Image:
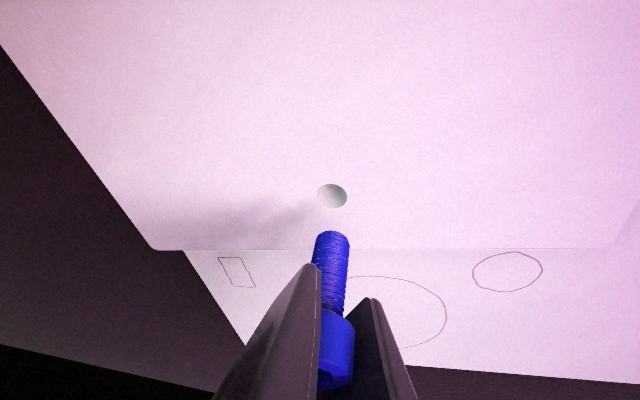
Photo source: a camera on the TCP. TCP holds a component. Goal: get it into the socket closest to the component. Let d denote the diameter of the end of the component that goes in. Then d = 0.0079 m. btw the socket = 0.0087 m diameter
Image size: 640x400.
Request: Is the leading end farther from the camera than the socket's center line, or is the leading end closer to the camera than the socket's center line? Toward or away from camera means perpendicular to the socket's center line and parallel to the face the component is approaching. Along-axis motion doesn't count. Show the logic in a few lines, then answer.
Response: Leading end at [332, 242], socket at [331, 196]
Gap along the axis ≈ 20.5 mm
Pushed straight in, it lands at [341, 190]
Its miss has a component of 8.2 px closer to the camera
Scale that way ≈ 2.78 px/mm
Offset = 8.2 / 2.78 = 2.9 mm
Answer: closer
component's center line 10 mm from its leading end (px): [326, 279]
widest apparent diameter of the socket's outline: 30 px
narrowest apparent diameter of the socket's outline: 24 px
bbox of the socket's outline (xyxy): [316, 184, 346, 208]
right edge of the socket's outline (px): [346, 199]
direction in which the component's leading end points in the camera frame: [0.15, -0.63, 0.77]
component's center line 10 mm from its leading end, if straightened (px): [326, 278]
